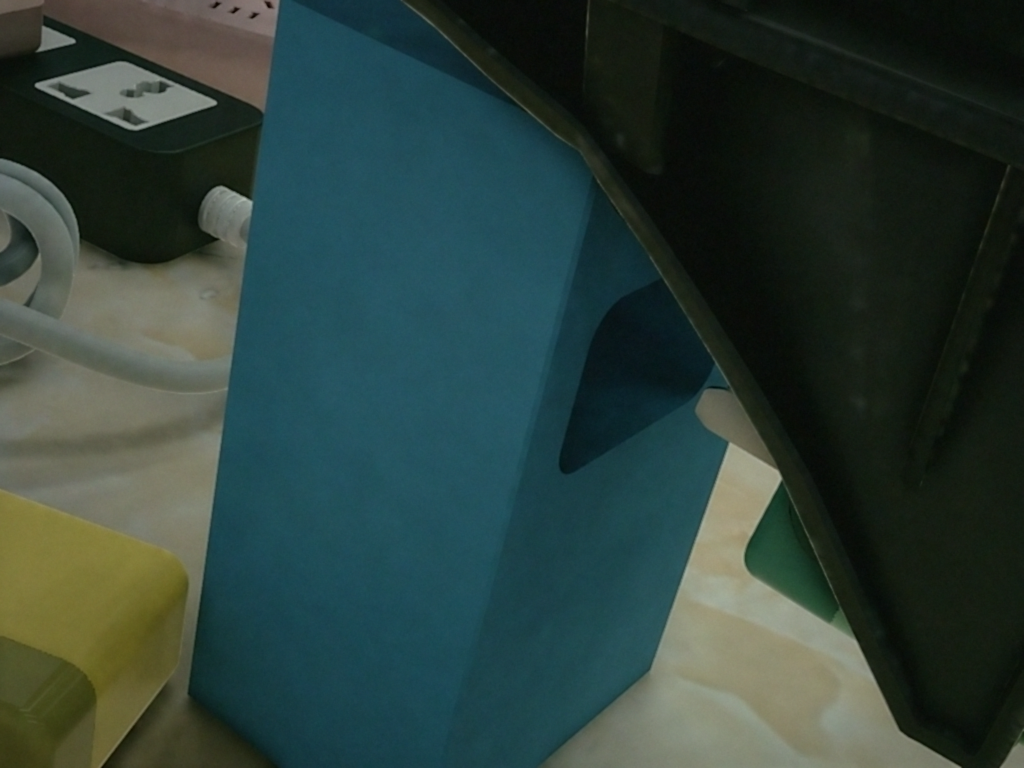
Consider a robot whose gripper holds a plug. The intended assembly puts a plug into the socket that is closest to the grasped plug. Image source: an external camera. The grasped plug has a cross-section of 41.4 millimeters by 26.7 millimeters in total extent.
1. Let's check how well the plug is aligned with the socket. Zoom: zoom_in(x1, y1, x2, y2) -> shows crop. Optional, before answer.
zoom_in(370, 140, 820, 590)
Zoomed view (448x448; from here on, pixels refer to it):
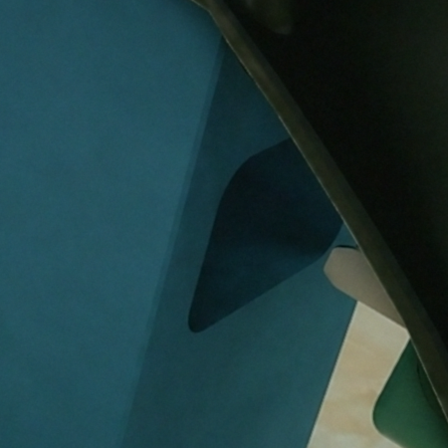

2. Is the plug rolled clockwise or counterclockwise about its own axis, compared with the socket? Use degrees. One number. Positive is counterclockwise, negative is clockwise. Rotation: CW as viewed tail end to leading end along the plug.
-7

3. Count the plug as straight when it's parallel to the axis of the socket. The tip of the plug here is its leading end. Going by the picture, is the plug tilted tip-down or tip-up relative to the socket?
tip-up

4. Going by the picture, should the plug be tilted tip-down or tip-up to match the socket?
tip-down

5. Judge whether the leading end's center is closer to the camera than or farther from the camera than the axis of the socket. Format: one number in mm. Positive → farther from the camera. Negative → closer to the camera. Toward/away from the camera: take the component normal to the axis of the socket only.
-0.1

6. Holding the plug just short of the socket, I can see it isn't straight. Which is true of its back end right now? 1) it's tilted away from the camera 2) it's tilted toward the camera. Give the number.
1

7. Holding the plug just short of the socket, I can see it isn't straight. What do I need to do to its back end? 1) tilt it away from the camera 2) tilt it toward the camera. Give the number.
2

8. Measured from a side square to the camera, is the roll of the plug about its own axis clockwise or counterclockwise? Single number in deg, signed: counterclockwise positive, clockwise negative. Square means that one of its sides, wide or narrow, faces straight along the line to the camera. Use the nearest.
+23
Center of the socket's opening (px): (287, 212)
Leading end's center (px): (345, 245)
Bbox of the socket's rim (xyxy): [179, 91, 387, 345]
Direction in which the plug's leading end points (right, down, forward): [-0.81, -0.50, 0.30]
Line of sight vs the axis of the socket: 69°
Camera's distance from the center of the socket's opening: 20.5 cm
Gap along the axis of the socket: 9.8 mm
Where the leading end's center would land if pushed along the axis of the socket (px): (287, 213)
